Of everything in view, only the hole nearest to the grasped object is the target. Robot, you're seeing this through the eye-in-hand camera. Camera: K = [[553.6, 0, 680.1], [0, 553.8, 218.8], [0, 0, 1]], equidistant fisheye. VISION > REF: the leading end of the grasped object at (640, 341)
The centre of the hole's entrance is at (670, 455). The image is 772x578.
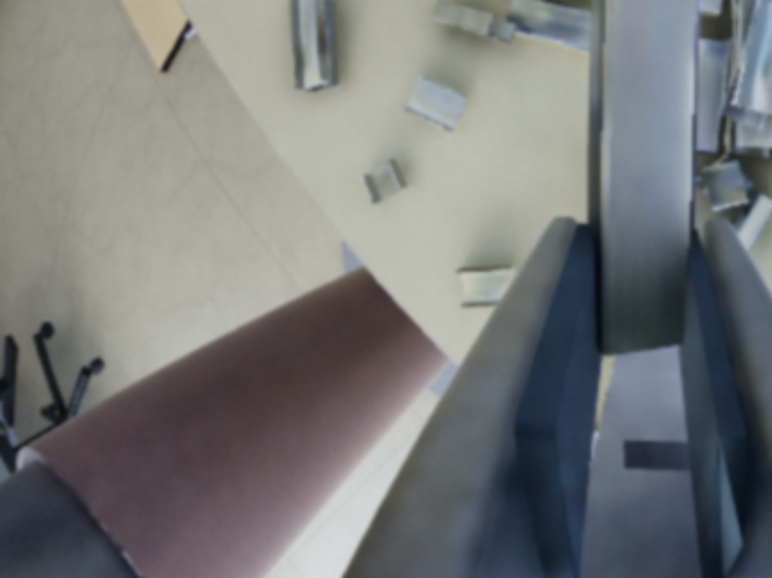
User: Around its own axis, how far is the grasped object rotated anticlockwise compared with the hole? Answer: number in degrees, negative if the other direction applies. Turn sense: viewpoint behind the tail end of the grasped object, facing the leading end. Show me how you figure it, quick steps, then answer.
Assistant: Across its leading end, its midline runs from (596, 348) to (682, 335)
Matched to the hole, that would run from (594, 340) to (687, 342)
So it's rolled about 26° anticlockwise
Final answer: 26

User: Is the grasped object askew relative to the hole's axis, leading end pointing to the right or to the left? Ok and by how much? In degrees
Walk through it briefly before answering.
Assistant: Leading end at (640, 341)
30 mm back along its center line: (643, 114)
If it were straight, that would be at (647, 114)
The difference has a component of 3.8 px to the left
At about 7.96 px/mm, that's 3.8 / 7.96 = 0.5 mm
Its tail end leans asin(0.5 / 30) = 1° that way, so its leading end points to the right
Final answer: right, 1°

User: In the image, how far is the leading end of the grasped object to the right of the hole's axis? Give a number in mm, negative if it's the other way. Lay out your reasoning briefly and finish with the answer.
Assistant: Leading end at (640, 341), hole at (670, 455)
Gap along the axis ≈ 19.2 mm
Pushed straight in, it lands at (638, 459)
Its miss has a component of 31.5 px to the left
Scale that way ≈ 6.73 px/mm
Offset = 31.5 / 6.73 = 4.7 mm
Final answer: -4.7

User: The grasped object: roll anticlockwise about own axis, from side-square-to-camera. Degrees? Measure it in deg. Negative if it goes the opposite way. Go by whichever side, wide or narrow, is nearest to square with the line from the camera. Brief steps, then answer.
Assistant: Across its leading end, its midline runs from (596, 348) to (682, 335)
Square to the camera, that would run from (593, 341) to (687, 342)
So it's rolled about 23° anticlockwise
Final answer: 23

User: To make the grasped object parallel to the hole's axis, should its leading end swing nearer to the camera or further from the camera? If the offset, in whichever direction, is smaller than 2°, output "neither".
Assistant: neither

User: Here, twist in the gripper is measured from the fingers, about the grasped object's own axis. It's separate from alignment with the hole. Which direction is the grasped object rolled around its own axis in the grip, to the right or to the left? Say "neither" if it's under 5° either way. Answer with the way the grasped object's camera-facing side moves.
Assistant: right
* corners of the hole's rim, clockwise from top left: (624, 439), (716, 442), (720, 470), (620, 468)
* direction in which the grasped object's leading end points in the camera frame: [-0.02, 0.99, 0.15]
